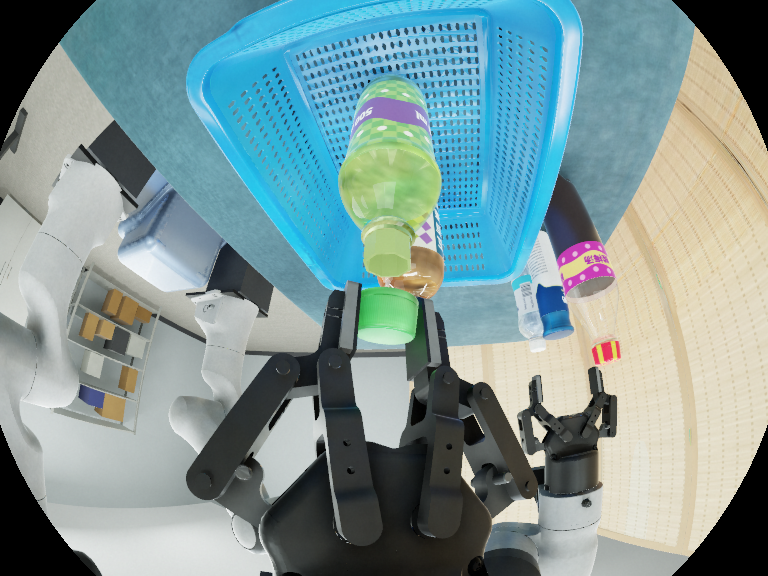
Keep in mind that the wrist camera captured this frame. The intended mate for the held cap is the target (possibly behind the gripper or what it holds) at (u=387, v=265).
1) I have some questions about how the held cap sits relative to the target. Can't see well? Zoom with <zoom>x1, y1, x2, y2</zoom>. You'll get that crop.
<zoom>340, 200, 460, 320</zoom>
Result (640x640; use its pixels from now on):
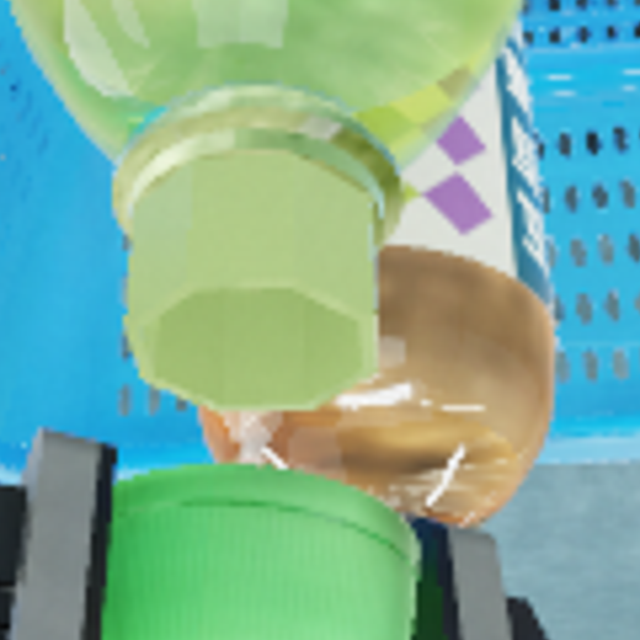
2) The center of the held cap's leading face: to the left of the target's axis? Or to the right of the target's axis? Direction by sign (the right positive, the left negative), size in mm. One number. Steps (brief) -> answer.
Leading end at (251, 537), target at (253, 351)
Gap along the axis ≈ 18.6 mm
Pushed straight on, it lands at (257, 365)
Its miss has a component of 4.0 px to the right
Scale that way ≈ 10.32 px/mm
Offset = 4.0 / 10.32 = 0.4 mm
Final answer: 0.4
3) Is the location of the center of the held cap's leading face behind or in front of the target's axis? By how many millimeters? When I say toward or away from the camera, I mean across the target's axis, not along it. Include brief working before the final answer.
Leading end at (251, 537), target at (253, 351)
Gap along the axis ≈ 18.6 mm
Pushed straight on, it lands at (257, 365)
Its miss has a component of 13.7 px away from the viewer
Scale that way ≈ 5.46 px/mm
Offset = 13.7 / 5.46 = 2.5 mm
Final answer: Behind, 2.5 mm
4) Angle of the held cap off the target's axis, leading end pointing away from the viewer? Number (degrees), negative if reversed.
-1
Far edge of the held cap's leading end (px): (249, 599)
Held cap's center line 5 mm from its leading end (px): (246, 588)
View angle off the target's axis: 58°
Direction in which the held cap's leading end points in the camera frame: [0.10, -0.89, 0.45]
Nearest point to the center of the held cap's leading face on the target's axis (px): (247, 526)
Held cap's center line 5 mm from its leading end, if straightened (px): (249, 588)
